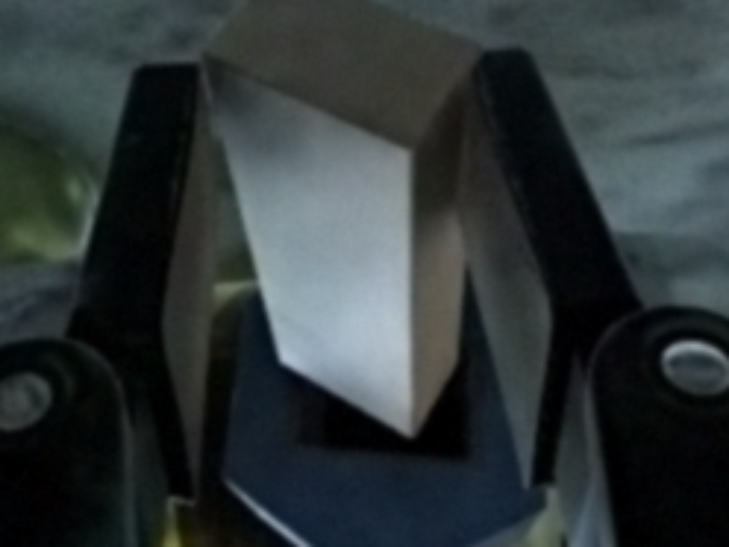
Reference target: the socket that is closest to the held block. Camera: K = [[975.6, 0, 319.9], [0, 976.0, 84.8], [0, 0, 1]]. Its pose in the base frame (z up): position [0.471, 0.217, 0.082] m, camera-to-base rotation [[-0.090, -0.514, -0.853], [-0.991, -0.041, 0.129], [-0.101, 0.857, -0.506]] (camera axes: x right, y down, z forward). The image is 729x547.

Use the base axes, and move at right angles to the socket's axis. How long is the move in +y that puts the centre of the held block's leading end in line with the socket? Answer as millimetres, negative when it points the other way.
-2.8
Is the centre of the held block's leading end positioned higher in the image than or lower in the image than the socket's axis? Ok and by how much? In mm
Higher, 3.1 mm
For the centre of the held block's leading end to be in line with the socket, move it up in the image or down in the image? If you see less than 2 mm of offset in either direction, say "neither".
Down
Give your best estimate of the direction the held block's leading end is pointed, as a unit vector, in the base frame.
[-0.99, 0.00, 0.14]
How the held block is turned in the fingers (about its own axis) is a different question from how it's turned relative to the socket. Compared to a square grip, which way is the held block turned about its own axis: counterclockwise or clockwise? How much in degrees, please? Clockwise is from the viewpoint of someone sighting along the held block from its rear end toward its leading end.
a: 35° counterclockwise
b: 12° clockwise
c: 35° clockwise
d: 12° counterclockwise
c
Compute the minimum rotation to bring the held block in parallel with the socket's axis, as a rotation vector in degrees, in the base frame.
[0, -8, 0]
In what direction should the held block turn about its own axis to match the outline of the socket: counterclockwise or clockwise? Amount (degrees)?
Counterclockwise, 26°
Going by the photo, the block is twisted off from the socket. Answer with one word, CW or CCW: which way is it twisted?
CW
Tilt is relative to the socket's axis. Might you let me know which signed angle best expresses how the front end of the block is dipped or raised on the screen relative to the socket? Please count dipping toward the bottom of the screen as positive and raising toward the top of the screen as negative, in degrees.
+8°
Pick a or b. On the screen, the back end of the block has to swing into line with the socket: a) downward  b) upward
a
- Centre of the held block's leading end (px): (367, 361)
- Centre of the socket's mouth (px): (386, 395)
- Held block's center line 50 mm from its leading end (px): (352, 188)
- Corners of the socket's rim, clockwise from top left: (308, 336), (472, 348), (470, 459), (297, 445)
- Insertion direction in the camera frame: [0.09, 0.51, 0.85]
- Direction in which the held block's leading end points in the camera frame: [0.07, 0.63, 0.77]
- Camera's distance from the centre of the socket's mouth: 16.9 cm
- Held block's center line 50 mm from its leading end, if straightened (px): (346, 241)
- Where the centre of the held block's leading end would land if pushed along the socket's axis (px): (370, 377)
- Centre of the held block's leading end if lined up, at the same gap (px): (384, 380)
